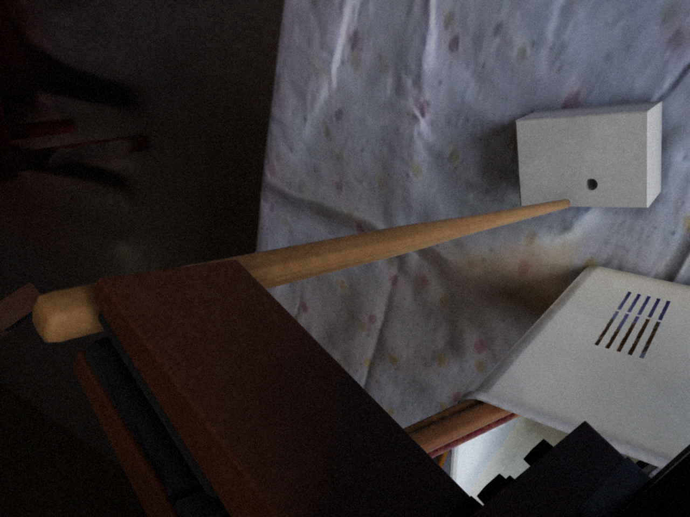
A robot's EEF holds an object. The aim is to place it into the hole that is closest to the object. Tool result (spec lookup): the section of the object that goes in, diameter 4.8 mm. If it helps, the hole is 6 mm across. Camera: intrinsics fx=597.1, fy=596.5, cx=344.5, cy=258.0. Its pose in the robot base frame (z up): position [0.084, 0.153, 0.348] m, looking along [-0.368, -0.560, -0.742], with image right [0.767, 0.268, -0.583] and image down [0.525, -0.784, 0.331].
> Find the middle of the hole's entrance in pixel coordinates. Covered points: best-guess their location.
(591, 184)
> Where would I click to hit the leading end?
(566, 203)
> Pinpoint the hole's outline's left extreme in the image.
(585, 183)
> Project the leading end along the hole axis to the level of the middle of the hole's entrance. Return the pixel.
(586, 186)
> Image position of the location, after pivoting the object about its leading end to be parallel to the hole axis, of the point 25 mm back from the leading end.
(549, 218)
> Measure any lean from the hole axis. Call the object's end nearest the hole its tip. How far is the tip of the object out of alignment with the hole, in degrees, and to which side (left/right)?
3 degrees, right
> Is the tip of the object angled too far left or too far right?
Too far right
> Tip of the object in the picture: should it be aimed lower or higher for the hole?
higher
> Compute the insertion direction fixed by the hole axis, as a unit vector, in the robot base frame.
[0.00, 0.00, -1.00]
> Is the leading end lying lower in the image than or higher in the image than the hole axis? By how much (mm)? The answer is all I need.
1.6 mm lower
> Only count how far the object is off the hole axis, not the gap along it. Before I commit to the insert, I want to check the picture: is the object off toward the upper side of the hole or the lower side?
It's off toward the lower side in the picture.
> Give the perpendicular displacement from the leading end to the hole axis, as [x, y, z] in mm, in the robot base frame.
[1.7, 2.2, 0.0]
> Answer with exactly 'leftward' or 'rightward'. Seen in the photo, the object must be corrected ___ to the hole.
rightward
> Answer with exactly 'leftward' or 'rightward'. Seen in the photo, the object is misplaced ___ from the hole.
leftward
